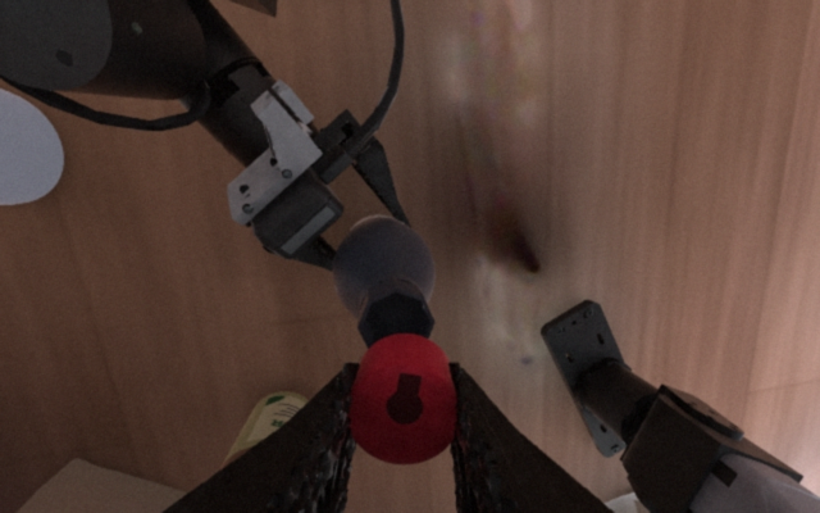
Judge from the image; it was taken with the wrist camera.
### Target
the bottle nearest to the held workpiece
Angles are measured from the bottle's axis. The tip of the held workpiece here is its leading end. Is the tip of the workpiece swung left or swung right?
It's swung right.
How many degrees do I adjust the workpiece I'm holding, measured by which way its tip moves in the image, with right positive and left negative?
-9°
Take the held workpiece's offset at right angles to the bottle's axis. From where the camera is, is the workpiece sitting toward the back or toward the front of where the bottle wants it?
back
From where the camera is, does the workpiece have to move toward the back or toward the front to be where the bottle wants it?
front
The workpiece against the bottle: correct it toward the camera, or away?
toward the camera
